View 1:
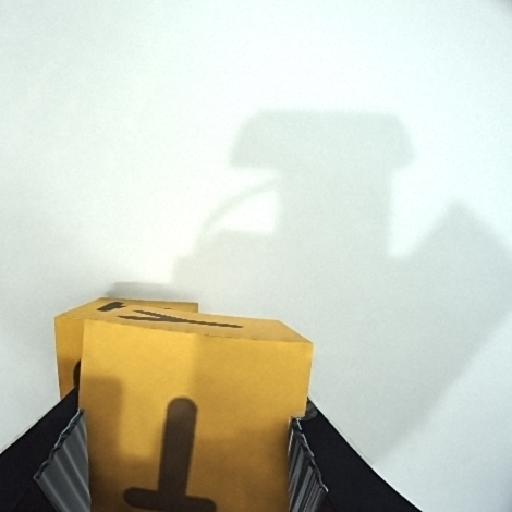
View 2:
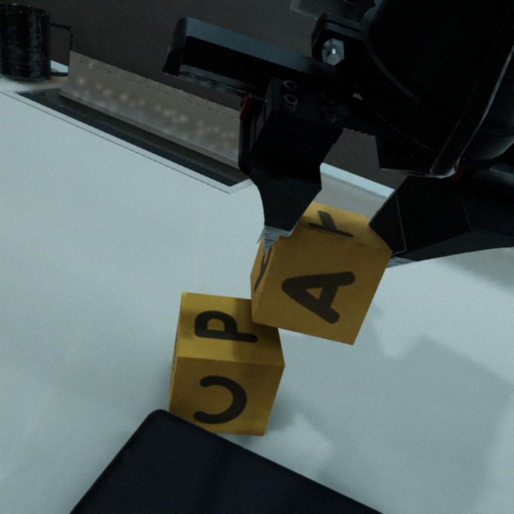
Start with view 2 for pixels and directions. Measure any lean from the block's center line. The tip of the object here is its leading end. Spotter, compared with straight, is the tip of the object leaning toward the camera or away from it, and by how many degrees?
Toward the camera, 8°
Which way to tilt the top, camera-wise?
Toward the camera.
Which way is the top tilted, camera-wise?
Away from the camera.
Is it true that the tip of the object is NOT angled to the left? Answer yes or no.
no
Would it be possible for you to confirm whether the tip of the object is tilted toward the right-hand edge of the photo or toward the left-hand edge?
It is tilted toward the left-hand edge.
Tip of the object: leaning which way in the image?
Left
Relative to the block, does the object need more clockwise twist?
No.
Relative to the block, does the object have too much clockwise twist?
Yes.
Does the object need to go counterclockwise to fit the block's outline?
Yes
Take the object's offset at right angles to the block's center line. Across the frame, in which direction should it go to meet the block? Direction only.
left
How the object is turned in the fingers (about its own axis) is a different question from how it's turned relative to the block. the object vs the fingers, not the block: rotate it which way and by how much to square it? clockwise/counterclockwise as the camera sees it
counterclockwise, 6°
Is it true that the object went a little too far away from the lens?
Yes
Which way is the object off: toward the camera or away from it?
Away from the camera, 15.2 mm.
